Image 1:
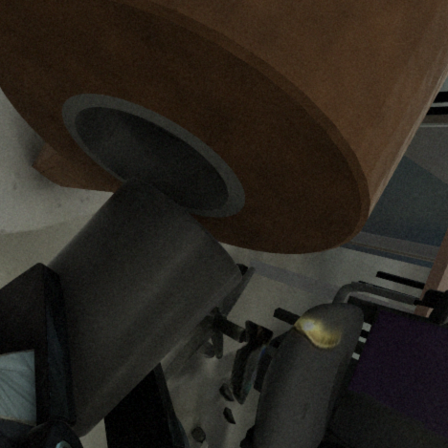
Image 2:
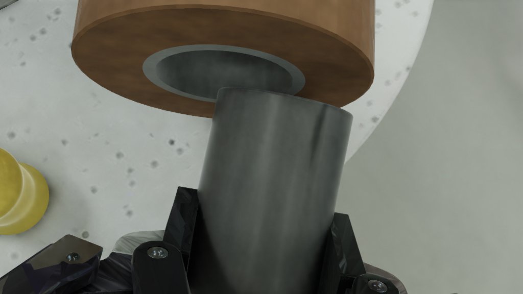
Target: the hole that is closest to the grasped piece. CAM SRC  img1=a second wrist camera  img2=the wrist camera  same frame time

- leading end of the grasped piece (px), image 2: [285, 102]
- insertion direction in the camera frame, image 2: [0.06, -0.97, 0.24]

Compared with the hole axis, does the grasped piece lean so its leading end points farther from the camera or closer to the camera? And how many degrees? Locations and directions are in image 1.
closer, 4.5°

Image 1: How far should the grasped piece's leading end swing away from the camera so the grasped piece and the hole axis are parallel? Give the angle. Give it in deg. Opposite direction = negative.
+4.5
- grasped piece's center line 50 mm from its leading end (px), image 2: [254, 257]

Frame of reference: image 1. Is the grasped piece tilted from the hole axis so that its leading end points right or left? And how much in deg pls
right, 13.9°

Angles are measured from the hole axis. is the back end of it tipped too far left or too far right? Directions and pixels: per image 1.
left
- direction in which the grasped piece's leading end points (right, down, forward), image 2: [0.20, -0.98, 0.03]

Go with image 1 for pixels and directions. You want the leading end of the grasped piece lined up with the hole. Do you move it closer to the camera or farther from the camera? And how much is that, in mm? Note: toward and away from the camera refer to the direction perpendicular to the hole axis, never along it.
closer, 11.2 mm

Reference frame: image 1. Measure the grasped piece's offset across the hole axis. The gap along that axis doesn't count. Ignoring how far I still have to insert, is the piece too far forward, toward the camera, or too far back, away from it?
It's too far back.
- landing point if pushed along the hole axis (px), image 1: [194, 206]
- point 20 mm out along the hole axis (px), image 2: [219, 137]
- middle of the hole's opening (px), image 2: [224, 78]
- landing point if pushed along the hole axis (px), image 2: [287, 79]
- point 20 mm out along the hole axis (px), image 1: [109, 230]
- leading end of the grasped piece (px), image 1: [181, 229]
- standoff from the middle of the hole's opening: 7.7 mm
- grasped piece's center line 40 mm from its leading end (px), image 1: [88, 325]
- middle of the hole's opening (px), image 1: [147, 165]

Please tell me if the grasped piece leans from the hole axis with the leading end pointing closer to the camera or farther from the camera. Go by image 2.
closer

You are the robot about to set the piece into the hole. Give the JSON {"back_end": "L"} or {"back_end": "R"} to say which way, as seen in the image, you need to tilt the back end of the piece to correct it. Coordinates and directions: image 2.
{"back_end": "R"}

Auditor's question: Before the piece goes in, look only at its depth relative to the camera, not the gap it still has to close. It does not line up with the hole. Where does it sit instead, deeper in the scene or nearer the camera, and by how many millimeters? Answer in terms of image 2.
Nearer the camera, 2.7 mm

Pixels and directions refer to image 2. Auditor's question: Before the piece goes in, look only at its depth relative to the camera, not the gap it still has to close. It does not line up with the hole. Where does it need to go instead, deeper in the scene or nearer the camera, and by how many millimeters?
Deeper in the scene, 2.7 mm
